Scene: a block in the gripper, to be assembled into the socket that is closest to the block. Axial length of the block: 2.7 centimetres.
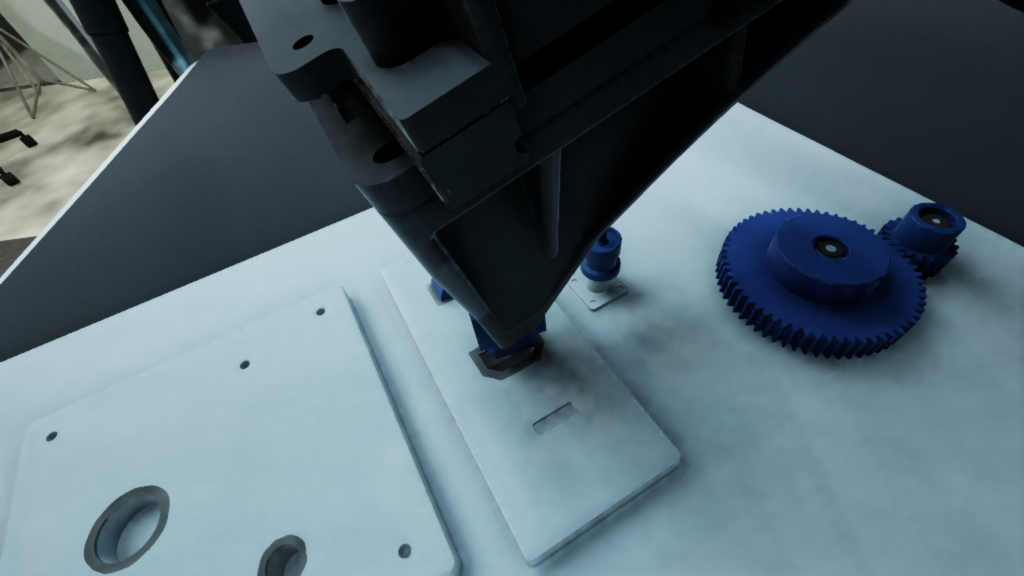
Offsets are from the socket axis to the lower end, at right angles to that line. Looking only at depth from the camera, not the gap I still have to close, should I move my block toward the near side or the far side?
Toward the near side.

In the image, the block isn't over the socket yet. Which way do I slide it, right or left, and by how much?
Left, 1.3 mm

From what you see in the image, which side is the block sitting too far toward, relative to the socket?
The right
